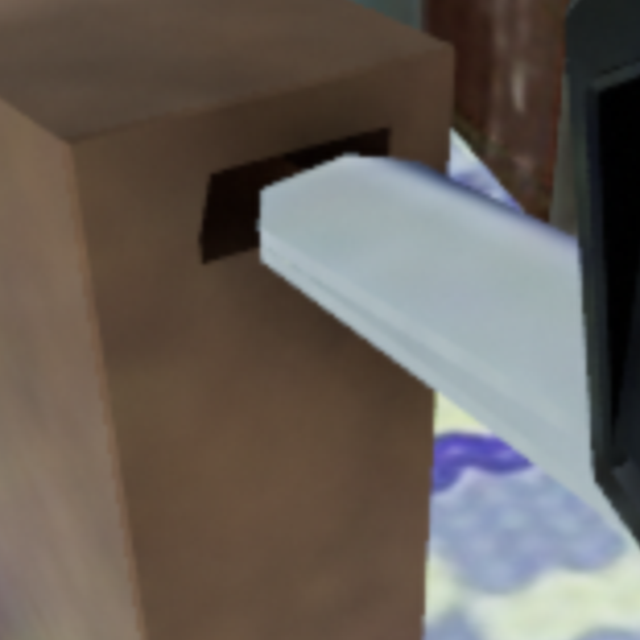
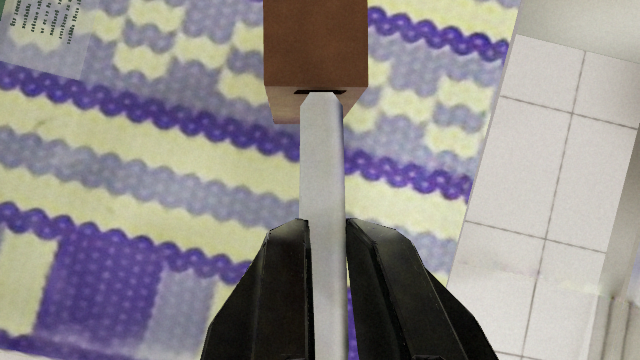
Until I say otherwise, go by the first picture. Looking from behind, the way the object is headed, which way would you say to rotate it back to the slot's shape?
Clockwise.

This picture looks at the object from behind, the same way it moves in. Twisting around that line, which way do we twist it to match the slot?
Clockwise.

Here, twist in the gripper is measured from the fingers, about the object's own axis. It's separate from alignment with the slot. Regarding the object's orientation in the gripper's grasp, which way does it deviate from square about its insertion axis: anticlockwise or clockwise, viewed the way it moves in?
Anticlockwise

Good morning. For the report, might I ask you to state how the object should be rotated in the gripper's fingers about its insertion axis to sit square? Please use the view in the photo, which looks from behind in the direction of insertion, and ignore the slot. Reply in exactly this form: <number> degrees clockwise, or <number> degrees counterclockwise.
5.8 degrees clockwise
